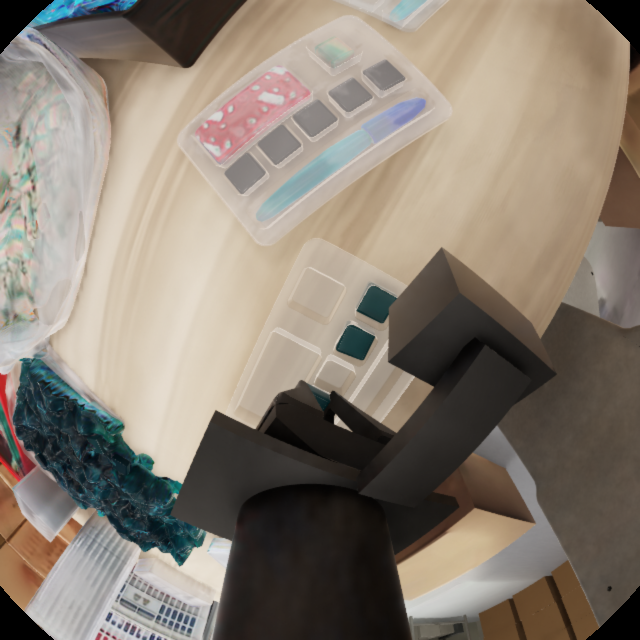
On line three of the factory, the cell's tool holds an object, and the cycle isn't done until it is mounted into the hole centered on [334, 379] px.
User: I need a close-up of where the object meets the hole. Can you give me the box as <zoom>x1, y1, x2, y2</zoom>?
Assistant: <zoom>220, 320, 370, 470</zoom>
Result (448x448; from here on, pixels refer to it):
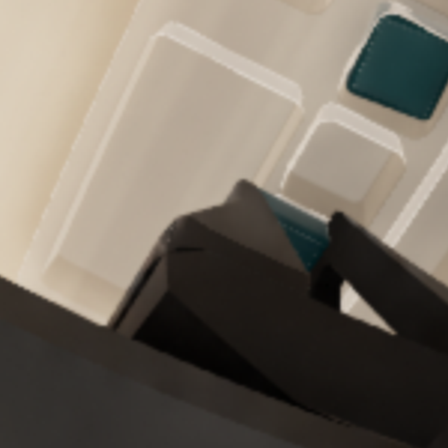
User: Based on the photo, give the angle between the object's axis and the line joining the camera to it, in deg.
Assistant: 33°
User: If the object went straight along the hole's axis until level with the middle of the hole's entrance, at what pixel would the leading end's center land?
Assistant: (271, 226)
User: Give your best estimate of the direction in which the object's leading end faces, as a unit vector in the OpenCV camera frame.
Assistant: [0.00, -0.29, 0.96]
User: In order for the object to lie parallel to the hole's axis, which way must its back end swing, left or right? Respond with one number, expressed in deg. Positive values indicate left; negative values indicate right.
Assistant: 4
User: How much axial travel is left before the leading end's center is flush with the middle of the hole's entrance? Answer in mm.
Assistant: 3.6 mm
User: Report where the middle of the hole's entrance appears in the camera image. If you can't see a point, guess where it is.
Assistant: (342, 178)
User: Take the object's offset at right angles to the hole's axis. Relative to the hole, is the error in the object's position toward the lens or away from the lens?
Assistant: Away from the lens
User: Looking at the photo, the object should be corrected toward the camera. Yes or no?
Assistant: Yes
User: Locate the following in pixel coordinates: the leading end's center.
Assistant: (269, 234)
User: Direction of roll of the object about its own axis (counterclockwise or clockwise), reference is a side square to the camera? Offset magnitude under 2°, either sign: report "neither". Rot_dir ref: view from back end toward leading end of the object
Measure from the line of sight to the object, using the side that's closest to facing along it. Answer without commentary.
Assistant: clockwise
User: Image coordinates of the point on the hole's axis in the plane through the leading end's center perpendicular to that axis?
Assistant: (341, 186)
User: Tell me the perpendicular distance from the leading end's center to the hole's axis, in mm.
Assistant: 20.5 mm
